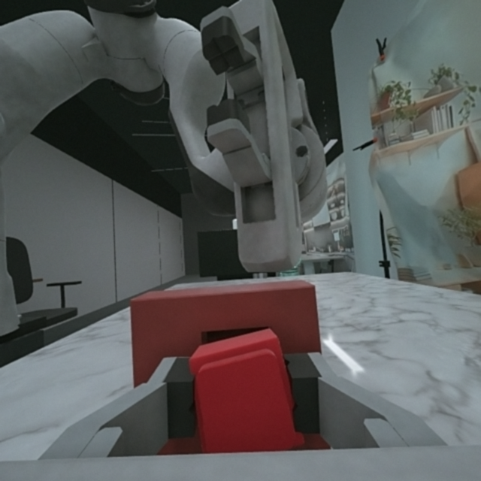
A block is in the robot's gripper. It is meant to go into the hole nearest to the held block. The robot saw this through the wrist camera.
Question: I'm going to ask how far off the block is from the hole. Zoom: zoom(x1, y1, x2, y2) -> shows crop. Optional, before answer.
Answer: zoom(130, 240, 340, 450)
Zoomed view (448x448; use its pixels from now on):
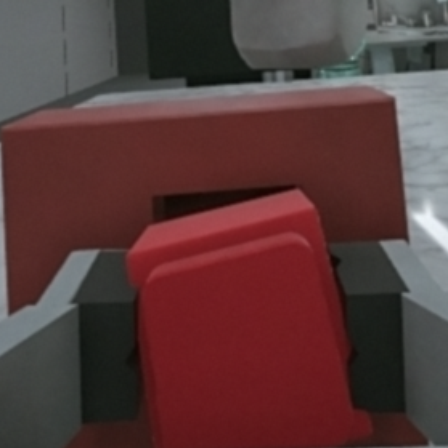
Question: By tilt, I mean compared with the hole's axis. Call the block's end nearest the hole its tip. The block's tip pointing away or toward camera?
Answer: away
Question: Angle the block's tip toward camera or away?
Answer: toward
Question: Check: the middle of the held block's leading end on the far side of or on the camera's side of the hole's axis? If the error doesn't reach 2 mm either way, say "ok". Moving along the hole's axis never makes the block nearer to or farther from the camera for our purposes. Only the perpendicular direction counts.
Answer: ok
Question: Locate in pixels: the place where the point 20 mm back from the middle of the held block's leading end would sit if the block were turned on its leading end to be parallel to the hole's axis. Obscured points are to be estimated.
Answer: x=244, y=372
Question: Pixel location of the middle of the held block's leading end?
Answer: x=241, y=292
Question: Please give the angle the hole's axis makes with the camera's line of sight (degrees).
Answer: 28°
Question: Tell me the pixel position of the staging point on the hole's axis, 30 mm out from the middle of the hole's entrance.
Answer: x=232, y=382
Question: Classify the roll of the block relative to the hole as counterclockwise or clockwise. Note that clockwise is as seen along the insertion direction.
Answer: Counterclockwise
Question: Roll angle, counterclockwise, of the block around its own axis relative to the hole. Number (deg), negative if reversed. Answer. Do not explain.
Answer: 8
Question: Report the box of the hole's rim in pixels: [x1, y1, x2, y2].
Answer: [151, 183, 316, 354]
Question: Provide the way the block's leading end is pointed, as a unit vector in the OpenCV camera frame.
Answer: [-0.01, 0.25, 0.97]
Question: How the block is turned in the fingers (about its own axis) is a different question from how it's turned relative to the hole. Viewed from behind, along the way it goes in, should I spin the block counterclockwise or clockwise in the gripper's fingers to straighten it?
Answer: clockwise
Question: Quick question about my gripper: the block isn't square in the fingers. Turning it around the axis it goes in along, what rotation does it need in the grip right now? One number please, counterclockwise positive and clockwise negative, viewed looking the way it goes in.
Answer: -11°
